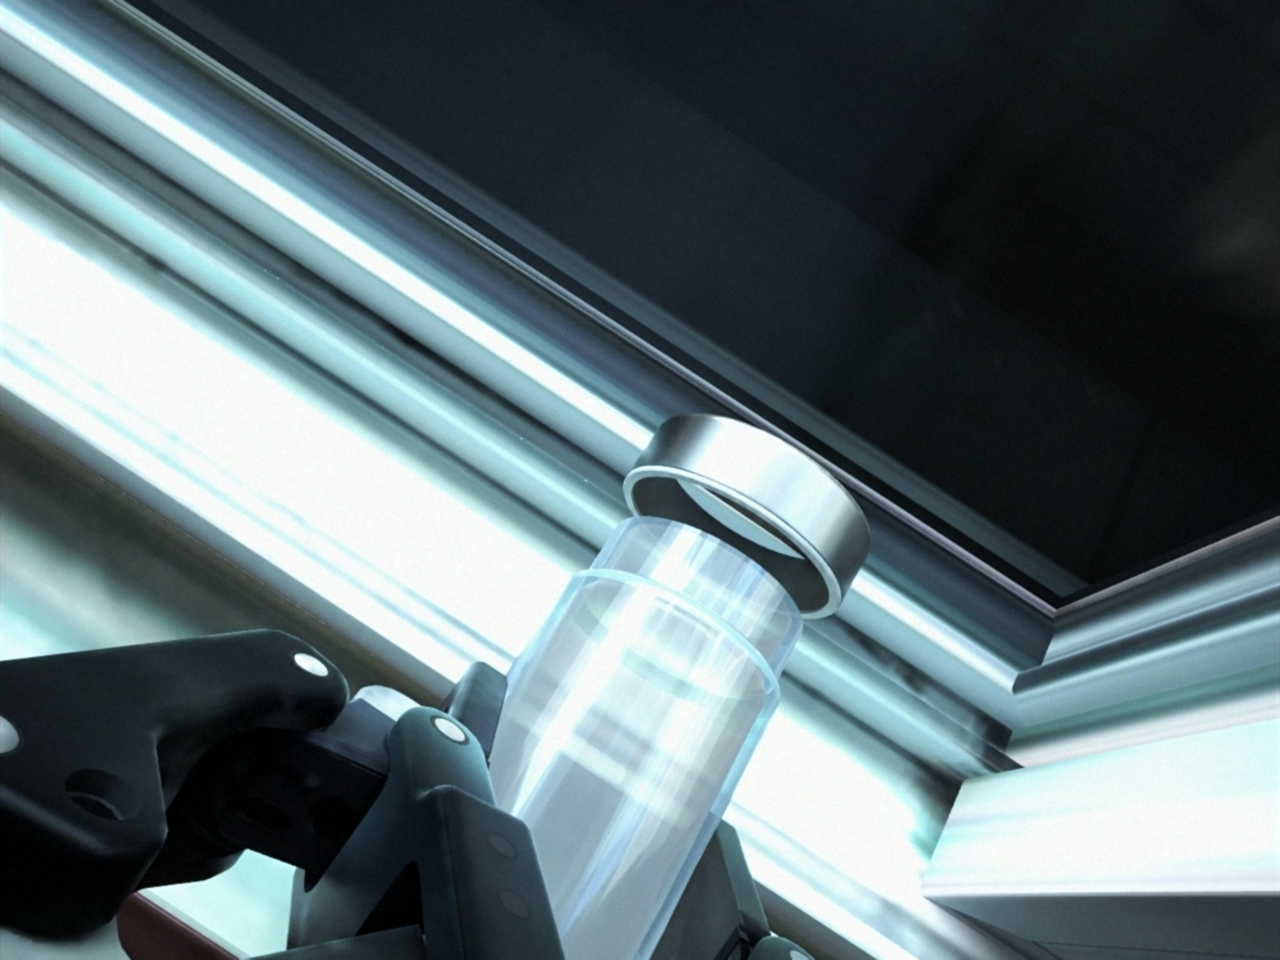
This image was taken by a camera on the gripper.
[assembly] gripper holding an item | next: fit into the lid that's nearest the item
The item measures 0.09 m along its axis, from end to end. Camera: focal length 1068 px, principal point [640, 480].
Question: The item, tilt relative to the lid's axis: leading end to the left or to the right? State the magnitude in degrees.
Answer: 1 degree left
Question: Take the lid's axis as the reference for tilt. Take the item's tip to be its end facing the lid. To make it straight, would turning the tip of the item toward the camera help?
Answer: Yes
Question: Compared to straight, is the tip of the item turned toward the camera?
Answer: No
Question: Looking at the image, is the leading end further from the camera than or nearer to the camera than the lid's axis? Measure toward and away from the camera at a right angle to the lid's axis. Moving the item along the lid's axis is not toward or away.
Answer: Further
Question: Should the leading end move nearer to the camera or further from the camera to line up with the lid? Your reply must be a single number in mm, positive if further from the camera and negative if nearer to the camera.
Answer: -5.1
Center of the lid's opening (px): [727, 547]
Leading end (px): [705, 583]
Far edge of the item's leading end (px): [686, 616]
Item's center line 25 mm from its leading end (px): [639, 699]
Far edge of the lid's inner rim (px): [708, 578]
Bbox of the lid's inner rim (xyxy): [630, 475, 829, 613]
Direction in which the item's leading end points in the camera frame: [0.48, -0.76, 0.44]
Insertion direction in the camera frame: [0.52, -0.78, 0.36]
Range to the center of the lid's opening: 19.2 cm
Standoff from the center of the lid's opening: 6.2 mm
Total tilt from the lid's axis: 5 degrees
